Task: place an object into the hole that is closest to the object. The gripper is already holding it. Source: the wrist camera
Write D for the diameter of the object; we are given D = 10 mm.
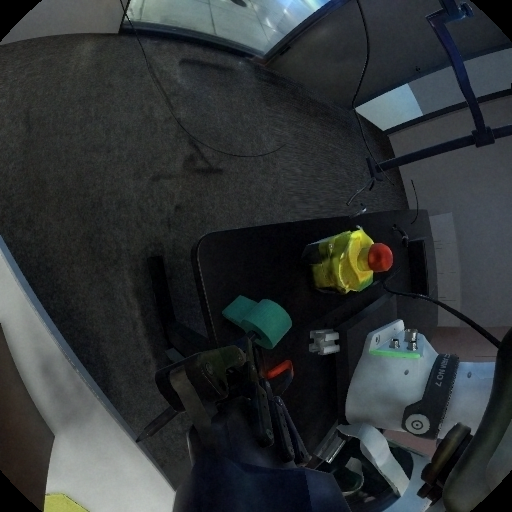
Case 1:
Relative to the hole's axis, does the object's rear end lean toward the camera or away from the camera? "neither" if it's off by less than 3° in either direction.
neither
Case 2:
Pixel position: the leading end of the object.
[253, 334]
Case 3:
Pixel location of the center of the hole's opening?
[256, 335]
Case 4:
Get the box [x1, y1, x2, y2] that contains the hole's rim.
[251, 330, 261, 339]
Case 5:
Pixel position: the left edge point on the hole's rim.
[251, 330]
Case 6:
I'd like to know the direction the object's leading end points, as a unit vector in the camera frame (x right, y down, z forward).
[0.65, -0.55, 0.51]
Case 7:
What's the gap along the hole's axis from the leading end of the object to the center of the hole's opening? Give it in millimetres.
1.3 mm
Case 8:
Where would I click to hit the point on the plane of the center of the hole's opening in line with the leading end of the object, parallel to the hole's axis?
[254, 333]
